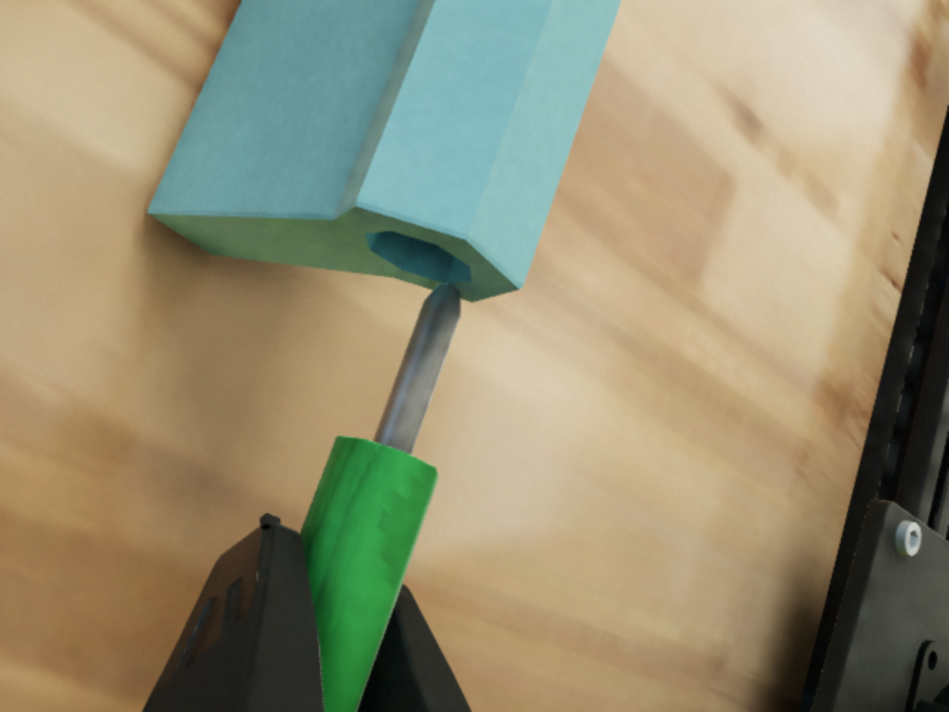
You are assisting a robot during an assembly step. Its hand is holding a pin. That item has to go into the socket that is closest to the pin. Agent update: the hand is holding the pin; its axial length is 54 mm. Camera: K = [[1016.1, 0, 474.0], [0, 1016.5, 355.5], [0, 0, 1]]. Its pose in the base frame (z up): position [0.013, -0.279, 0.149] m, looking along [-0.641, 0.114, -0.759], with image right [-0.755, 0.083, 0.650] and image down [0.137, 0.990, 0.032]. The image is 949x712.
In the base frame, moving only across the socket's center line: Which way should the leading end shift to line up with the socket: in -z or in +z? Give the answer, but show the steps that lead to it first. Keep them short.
Move right ≈ -5.0 mm, along [-0.70, 0.43, 0.57]
Move away from the camera ≈ -5.2 mm, along [-0.49, 0.30, -0.82]
z: -5.0 × 0.57 + -5.2 × -0.82 = 1.4 mm
So: +z

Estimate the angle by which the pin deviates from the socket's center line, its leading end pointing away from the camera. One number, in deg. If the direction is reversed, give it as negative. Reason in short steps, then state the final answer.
If it were straight, the pin would be seen about 73° from end-on
It's seen about 71° from end-on
Its back end leans 73 - 71 = 2° towards the camera, so its leading end points away from the camera
So: 2

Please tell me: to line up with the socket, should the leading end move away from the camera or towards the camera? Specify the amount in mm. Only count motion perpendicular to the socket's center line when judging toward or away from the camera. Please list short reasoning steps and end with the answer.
Leading end at (449, 287), socket at (418, 258)
Gap along the axis ≈ 0.6 mm
Pushed straight in, it lands at (451, 283)
Its miss has a component of 12.1 px away from the camera
Scale that way ≈ 2.34 px/mm
Offset = 12.1 / 2.34 = 5.2 mm
So: Towards, 5.2 mm

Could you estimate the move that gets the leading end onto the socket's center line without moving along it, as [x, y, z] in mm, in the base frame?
[6.0, -3.7, 1.4]

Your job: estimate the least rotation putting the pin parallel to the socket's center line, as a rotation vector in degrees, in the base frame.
[-1, 1, 1]

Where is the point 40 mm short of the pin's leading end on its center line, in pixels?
(342, 585)

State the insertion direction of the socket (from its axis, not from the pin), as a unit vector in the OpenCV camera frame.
[0.32, -0.92, 0.24]

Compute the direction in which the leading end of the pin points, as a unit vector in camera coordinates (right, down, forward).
[0.32, -0.91, 0.27]

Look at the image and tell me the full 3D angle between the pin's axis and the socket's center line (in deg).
2°
